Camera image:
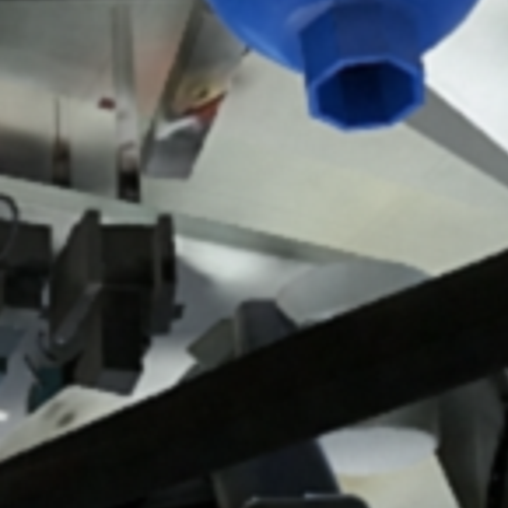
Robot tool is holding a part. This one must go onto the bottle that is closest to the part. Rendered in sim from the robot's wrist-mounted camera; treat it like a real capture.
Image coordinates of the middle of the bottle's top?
(367, 94)
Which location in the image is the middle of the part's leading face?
(358, 300)
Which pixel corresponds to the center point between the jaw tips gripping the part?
(354, 352)
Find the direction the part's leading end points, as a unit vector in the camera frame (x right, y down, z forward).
[0.02, -0.91, 0.42]
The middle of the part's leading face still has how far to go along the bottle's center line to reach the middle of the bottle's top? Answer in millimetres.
34.3 mm
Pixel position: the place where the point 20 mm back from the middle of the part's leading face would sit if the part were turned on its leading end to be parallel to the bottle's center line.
(375, 428)
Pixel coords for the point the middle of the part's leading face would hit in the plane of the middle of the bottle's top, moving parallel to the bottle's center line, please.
(331, 111)
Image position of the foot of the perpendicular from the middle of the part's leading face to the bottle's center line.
(399, 284)
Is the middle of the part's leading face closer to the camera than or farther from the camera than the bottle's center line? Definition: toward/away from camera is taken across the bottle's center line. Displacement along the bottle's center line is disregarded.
farther
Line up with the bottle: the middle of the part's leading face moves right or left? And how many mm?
right, 6.1 mm
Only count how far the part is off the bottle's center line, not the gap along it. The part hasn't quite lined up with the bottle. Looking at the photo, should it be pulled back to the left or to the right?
It should be pulled back to the right.
